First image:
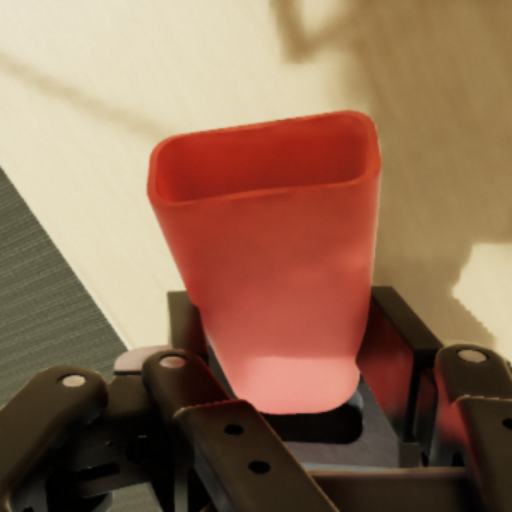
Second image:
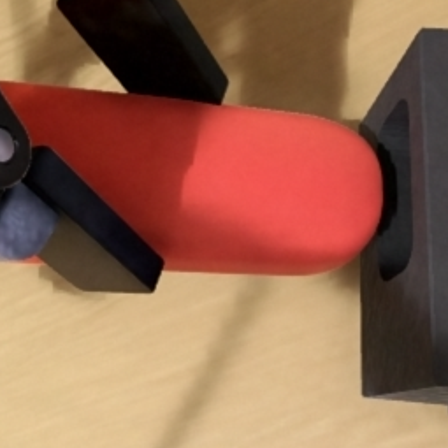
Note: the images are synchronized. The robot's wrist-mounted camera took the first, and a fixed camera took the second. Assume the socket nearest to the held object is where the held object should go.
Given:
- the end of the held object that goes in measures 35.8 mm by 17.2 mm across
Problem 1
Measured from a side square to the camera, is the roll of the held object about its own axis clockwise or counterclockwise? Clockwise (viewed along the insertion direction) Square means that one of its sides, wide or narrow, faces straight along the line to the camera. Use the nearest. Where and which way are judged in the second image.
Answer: counterclockwise

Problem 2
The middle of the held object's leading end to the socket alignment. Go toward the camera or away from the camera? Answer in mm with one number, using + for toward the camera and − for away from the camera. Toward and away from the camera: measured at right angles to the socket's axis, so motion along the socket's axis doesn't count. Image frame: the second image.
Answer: 5

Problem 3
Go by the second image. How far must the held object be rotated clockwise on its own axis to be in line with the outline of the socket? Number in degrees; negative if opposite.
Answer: 5

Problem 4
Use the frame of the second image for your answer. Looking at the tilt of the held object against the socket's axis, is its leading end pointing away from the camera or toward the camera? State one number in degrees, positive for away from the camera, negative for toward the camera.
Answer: 0

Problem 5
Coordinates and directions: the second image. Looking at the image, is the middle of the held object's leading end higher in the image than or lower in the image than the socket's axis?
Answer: lower

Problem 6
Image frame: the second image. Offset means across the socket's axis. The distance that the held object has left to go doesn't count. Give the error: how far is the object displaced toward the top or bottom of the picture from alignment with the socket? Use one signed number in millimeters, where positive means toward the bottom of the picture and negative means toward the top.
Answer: +2 mm
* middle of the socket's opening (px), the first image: (297, 412)
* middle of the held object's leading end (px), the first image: (296, 393)
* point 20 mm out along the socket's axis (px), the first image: (292, 384)
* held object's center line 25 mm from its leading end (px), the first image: (290, 356)
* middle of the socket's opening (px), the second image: (393, 190)
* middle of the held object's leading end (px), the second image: (373, 201)
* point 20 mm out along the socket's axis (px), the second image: (299, 184)
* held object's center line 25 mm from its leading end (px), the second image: (261, 191)
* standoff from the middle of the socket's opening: 2 mm
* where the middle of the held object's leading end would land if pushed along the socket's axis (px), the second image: (384, 201)
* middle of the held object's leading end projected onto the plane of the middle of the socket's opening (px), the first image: (297, 396)

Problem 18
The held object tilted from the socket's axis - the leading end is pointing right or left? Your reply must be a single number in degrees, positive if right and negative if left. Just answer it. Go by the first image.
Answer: 0
